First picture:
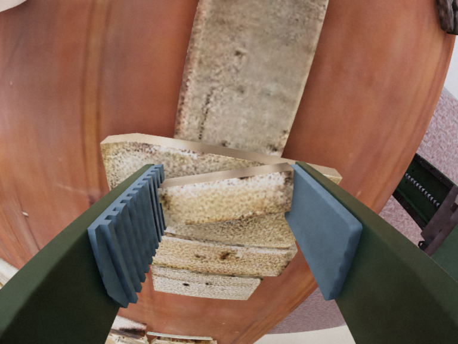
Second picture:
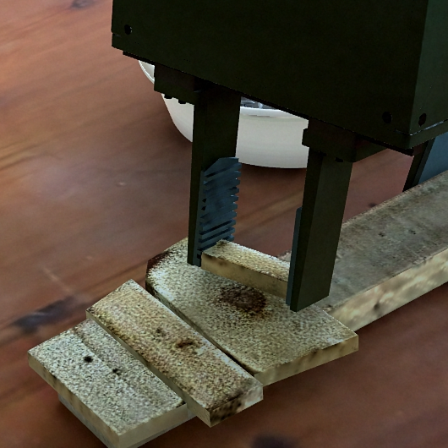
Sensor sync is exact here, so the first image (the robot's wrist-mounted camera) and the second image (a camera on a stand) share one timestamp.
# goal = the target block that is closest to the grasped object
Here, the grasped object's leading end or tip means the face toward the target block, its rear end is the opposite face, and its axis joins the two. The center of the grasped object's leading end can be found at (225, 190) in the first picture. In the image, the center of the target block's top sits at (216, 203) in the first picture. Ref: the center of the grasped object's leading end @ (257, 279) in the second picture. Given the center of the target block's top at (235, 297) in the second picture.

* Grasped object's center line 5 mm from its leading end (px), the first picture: (225, 196)
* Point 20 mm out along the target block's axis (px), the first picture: (216, 237)
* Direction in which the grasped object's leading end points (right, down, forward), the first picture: [-0.03, -0.35, 0.93]
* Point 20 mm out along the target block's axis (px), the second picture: (233, 261)
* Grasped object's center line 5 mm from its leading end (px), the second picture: (258, 269)
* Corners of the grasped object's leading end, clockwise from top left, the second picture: (200, 269), (220, 255), (315, 289), (297, 304)
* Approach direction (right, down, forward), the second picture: [0.12, 0.82, 0.56]
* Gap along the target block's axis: 6 mm
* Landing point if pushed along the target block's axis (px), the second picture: (257, 288)
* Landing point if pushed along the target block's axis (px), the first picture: (225, 182)

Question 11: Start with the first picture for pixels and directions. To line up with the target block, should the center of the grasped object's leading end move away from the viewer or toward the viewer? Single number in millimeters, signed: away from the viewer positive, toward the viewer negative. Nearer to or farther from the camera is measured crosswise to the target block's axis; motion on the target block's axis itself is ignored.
11

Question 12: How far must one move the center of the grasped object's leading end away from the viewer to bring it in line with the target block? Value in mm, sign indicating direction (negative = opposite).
11

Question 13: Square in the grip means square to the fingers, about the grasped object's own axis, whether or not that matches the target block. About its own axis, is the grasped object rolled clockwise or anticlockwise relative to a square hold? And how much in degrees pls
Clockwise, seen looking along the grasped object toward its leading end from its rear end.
Anticlockwise, 7°

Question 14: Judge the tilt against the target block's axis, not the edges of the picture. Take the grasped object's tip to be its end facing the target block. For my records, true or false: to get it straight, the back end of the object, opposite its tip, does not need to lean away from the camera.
False

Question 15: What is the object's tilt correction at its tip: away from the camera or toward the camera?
The tip needs 10° toward the camera.

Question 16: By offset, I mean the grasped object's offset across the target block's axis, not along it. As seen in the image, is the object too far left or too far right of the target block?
Too far right

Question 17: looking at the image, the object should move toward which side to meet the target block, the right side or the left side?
the left side

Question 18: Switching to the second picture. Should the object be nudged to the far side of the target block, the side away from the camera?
No
